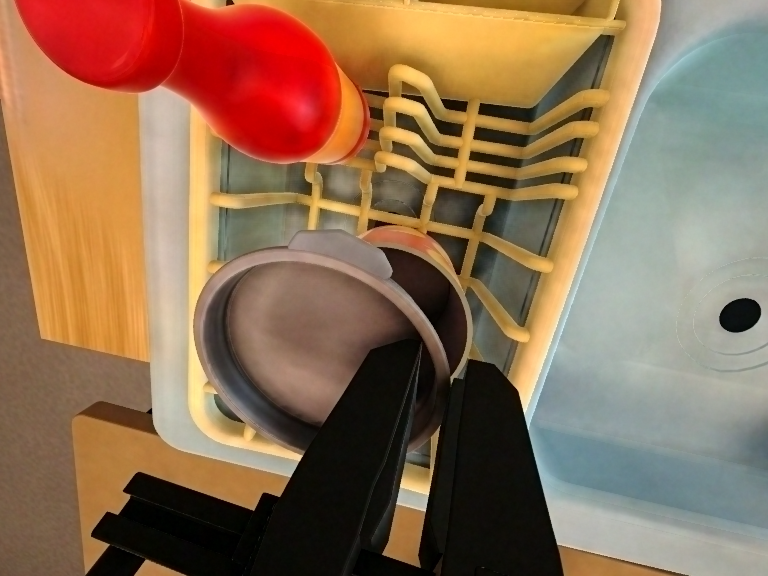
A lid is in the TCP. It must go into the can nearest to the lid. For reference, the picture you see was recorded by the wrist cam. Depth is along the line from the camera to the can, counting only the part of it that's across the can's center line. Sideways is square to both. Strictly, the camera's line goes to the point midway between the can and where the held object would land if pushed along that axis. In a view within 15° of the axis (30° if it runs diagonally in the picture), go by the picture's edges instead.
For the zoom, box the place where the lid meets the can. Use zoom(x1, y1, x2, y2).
zoom(140, 40, 530, 430)
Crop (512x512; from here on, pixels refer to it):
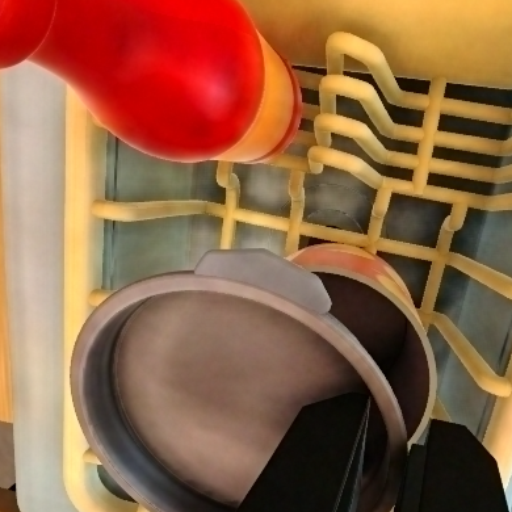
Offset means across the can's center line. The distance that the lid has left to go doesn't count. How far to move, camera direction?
2 mm away from the camera.
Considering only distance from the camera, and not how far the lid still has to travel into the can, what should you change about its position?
Move it farther from the camera
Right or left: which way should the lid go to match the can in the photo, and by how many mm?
Right, 12 mm
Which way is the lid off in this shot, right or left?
It's off to the left.
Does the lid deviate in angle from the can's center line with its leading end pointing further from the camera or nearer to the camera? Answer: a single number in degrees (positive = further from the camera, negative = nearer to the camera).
-12
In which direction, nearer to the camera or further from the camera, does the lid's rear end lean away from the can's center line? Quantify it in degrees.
further, 12°
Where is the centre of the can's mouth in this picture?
[314, 383]
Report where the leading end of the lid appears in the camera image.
[245, 411]
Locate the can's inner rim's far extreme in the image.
[273, 469]
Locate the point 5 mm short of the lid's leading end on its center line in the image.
[235, 427]
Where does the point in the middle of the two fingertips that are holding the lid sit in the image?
[386, 446]
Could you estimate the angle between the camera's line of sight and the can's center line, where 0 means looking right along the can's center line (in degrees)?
25°
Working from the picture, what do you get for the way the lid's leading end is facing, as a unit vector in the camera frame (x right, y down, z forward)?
[0.22, -0.45, 0.87]
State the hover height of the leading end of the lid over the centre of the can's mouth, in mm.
30 mm
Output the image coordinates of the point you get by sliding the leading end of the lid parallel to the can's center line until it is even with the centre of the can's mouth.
[276, 359]
